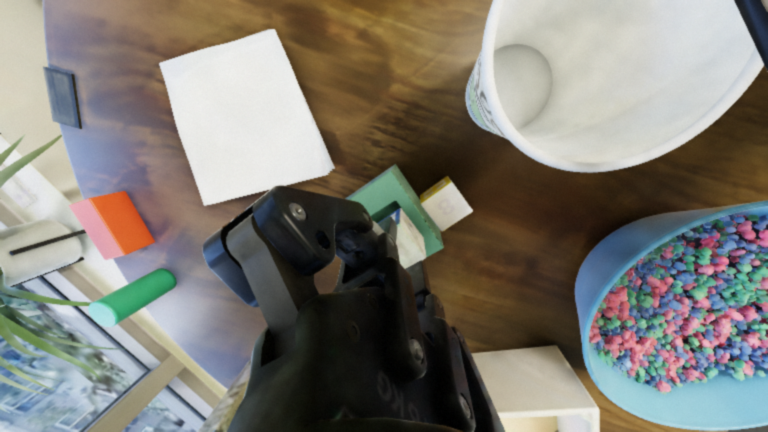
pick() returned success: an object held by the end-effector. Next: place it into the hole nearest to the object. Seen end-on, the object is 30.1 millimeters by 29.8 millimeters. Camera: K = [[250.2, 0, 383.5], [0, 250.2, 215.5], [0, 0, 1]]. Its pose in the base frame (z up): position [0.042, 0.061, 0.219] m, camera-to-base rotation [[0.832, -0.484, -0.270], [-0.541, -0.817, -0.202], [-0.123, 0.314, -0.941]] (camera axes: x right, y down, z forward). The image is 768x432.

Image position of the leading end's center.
(396, 232)
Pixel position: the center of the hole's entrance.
(389, 230)
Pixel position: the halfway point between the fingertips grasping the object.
(395, 247)
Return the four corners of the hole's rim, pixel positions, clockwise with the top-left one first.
(358, 223), (395, 199), (421, 236), (384, 258)
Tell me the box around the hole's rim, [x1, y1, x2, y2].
[358, 199, 421, 258]
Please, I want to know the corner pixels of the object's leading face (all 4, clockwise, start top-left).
(369, 228), (400, 206), (423, 237), (392, 257)
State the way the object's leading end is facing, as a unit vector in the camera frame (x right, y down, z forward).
[0.09, -0.34, 0.94]
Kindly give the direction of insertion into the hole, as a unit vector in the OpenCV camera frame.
[0.12, -0.31, 0.94]
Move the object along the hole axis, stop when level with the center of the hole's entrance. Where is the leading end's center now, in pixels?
(396, 231)
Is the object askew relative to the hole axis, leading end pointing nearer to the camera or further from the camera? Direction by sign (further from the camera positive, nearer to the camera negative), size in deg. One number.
-1.1
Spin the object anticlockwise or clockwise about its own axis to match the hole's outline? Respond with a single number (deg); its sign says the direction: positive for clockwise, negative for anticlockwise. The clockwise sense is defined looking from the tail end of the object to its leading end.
+2.0
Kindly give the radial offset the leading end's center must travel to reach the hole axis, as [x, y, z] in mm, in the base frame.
[-4.0, 3.6, 0.0]
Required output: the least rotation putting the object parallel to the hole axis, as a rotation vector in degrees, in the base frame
[-2, -1, 0]
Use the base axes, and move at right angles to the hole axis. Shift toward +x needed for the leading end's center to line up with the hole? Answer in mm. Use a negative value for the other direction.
-4.0
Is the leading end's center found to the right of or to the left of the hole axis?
right
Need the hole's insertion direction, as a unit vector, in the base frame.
[0.00, 0.00, -1.00]
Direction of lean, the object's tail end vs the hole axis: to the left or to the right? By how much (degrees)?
right, 2.3°
